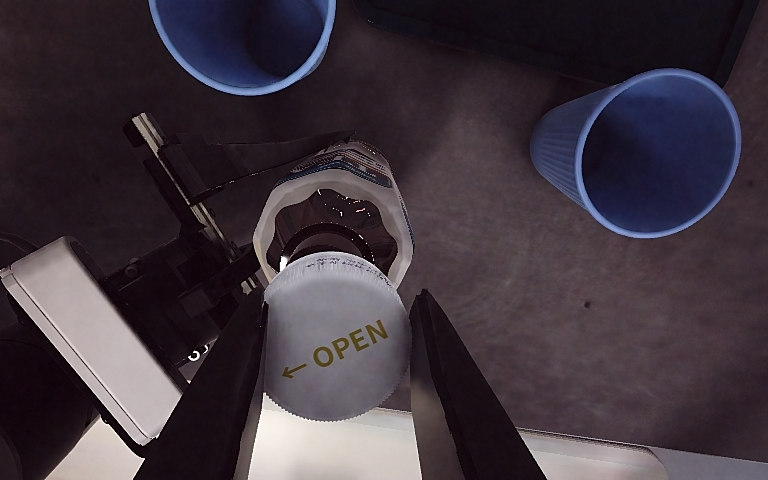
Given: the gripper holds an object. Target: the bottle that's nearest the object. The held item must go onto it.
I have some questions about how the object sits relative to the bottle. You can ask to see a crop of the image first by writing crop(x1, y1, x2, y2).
crop(230, 90, 550, 410)
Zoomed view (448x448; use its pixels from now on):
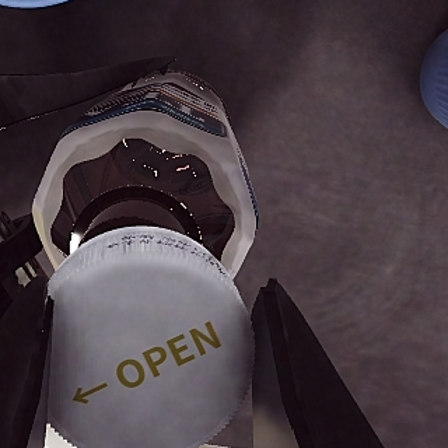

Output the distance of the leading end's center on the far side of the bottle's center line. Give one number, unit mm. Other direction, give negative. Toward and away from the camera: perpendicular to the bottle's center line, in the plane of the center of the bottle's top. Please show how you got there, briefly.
Leading end at x=140, y=321, bottle at x=130, y=272
Gap along the axis ≈ 38.0 mm
Pushed straight on, it lands at x=156, y=243
Its miss has a component of 33.8 px nearer to the camera
Scale that way ≈ 4.48 px/mm
Offset = 33.8 / 4.48 = 7.5 mm
Answer: -7.5

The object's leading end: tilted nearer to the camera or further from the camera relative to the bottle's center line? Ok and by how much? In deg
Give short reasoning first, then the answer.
Leading end at x=140, y=321
10 mm back along its center line: x=142, y=348
If it were straight, that would be at x=134, y=353
The difference has a component of 6.7 px nearer to the camera
At about 6.65 px/mm, that's 6.7 / 6.65 = 1.0 mm
Its tail end leans asin(1.0 / 10) = 6° that way, so its leading end points further from the camera
Answer: Further, 6°

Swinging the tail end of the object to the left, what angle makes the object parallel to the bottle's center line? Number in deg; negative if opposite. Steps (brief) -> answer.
Leading end at x=140, y=321
10 mm back along its center line: x=142, y=348
If it were straight, that would be at x=134, y=353
The difference has a component of 6.6 px to the right
At about 7.34 px/mm, that's 6.6 / 7.34 = 0.9 mm
Its tail end leans asin(0.9 / 10) = 5° that way, so its leading end points to the left
Answer: 5

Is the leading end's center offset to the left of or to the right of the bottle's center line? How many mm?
Right, 3.9 mm

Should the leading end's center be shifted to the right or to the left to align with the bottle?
Left

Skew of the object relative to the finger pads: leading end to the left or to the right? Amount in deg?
Left, 1°

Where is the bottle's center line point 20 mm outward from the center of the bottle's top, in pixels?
x=119, y=311

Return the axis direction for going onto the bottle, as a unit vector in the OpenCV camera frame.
[-0.03, -0.26, 0.96]
